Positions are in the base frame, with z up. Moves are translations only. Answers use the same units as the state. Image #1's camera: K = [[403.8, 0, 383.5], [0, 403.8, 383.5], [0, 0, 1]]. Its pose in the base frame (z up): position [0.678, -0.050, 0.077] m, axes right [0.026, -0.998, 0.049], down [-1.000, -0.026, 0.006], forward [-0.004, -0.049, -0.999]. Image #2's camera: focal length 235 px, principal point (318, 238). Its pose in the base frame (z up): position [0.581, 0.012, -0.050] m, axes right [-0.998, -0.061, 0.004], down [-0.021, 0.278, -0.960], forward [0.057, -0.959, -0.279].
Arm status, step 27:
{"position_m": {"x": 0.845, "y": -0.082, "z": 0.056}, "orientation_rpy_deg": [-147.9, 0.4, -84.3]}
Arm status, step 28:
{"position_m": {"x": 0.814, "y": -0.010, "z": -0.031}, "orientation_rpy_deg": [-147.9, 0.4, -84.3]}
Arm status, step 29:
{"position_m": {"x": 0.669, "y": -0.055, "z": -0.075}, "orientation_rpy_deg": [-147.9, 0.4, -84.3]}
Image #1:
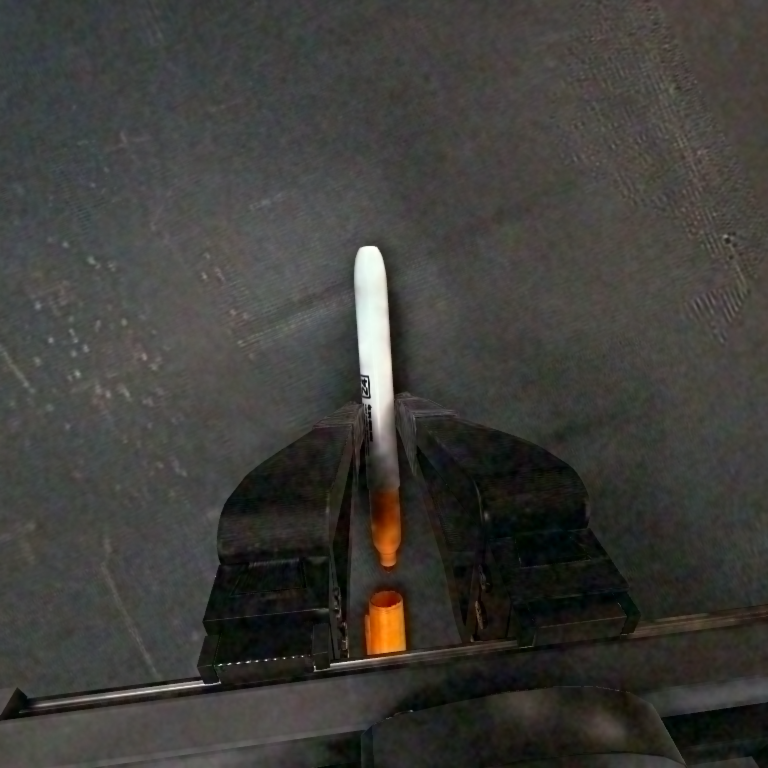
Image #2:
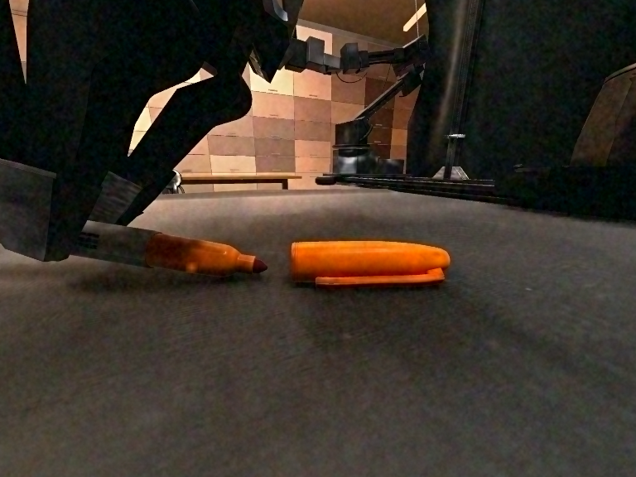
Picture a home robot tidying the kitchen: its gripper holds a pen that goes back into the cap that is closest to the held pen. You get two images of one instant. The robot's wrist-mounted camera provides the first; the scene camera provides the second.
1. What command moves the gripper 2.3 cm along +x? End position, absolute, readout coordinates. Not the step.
{"x": 0.692, "y": -0.055, "z": -0.075}
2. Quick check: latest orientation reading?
[-147.9, 0.4, -84.3]
